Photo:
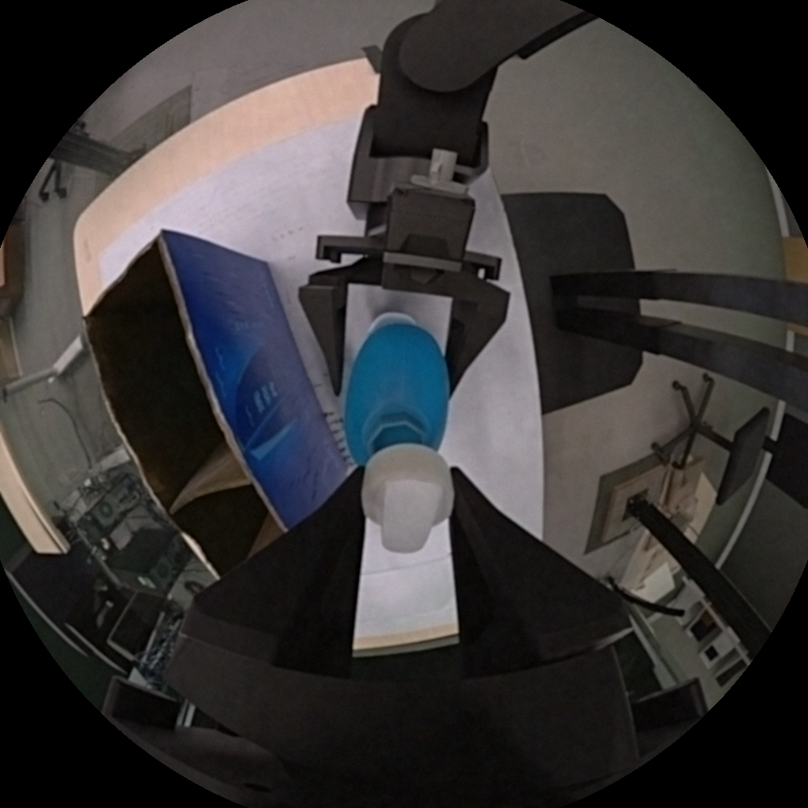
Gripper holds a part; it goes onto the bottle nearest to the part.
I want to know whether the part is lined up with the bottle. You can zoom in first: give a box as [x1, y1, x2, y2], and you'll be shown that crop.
[300, 390, 470, 560]
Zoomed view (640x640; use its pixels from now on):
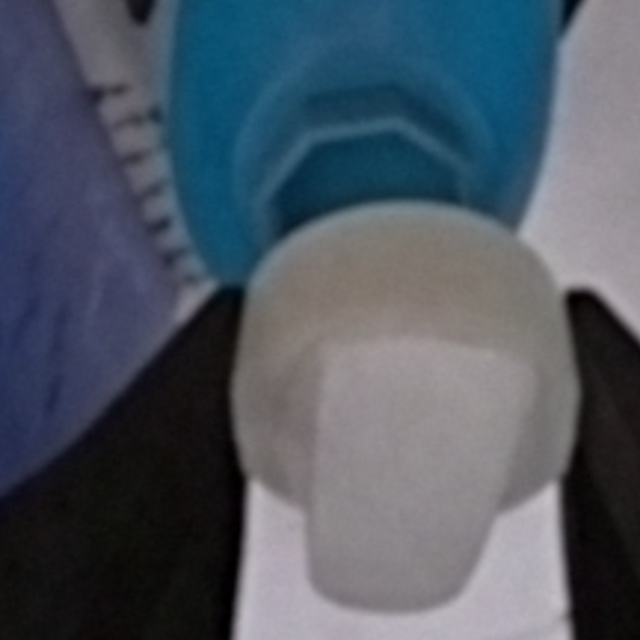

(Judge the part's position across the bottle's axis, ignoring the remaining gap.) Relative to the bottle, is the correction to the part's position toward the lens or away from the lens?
Toward the lens

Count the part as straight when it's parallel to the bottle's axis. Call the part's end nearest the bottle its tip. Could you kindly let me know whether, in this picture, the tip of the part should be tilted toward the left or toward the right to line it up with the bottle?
The tip should be tilted toward the left.

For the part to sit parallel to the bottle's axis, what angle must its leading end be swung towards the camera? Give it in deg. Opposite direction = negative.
-12

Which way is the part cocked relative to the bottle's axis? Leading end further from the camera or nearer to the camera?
Nearer

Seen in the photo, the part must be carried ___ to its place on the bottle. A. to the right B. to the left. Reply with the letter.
B

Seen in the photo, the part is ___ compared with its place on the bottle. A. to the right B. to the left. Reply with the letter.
A

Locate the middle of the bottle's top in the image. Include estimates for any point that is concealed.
[370, 225]

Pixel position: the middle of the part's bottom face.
[404, 325]

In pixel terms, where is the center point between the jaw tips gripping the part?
[404, 333]

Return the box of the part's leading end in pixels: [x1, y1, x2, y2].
[245, 202, 563, 427]

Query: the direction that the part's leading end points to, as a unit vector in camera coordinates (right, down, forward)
[0.01, -0.52, 0.86]

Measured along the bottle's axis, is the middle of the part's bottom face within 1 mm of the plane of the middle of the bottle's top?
No

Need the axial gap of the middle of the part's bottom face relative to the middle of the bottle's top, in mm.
16.5

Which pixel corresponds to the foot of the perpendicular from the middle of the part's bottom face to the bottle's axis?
[378, 304]

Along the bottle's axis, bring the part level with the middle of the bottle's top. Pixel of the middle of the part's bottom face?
[393, 245]

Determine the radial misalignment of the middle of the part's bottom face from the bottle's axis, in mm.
3.7
